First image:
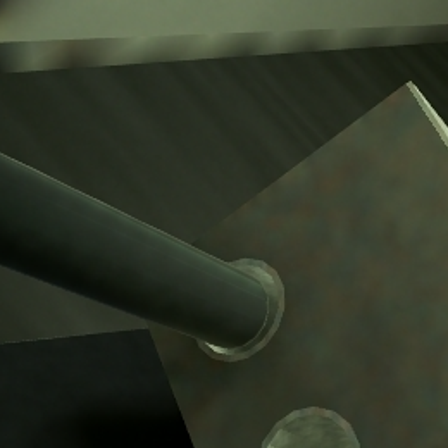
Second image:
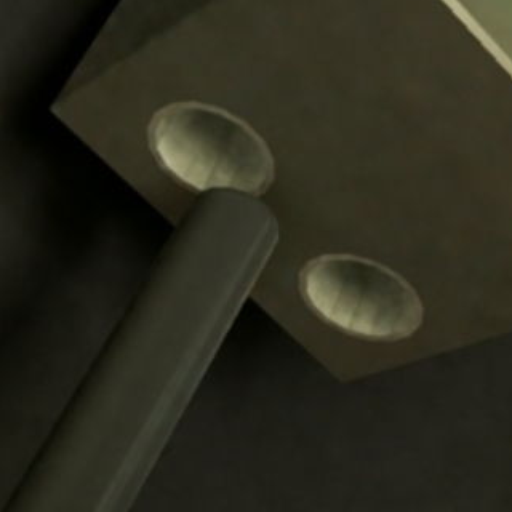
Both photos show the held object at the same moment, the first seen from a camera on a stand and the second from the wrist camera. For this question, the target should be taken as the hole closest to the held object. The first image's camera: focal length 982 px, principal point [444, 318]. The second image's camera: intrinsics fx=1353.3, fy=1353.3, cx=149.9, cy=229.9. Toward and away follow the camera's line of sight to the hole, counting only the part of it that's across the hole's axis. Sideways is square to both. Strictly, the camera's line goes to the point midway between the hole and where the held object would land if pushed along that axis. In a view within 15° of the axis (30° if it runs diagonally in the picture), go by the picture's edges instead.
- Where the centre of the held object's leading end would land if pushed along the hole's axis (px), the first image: [266, 327]
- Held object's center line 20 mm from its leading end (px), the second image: [167, 339]

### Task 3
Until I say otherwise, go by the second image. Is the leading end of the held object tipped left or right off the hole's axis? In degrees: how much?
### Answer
3° right

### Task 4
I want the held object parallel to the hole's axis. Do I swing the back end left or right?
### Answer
Right
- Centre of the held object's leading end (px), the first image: [243, 314]
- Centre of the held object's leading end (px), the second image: [241, 210]

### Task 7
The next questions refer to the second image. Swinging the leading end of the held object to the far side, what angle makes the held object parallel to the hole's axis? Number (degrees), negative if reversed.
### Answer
+5

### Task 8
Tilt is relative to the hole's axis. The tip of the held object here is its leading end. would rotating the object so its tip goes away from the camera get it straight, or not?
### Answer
yes
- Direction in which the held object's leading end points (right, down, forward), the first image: [0.47, 0.27, 0.84]
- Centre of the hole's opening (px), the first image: [237, 309]
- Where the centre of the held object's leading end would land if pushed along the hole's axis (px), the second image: [258, 176]
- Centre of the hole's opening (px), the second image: [210, 153]
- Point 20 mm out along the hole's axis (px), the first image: [151, 259]
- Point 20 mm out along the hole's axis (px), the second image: [147, 271]
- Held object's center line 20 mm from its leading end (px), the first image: [140, 269]
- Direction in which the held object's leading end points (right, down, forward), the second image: [0.45, -0.72, 0.53]

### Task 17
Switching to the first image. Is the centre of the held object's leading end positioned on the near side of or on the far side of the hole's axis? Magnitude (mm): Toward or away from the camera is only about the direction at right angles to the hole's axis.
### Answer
6.5 mm to the near side

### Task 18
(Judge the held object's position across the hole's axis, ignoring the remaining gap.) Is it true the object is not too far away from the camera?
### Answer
Yes

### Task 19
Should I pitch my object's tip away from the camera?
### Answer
Yes.

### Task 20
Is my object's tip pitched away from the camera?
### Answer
No.
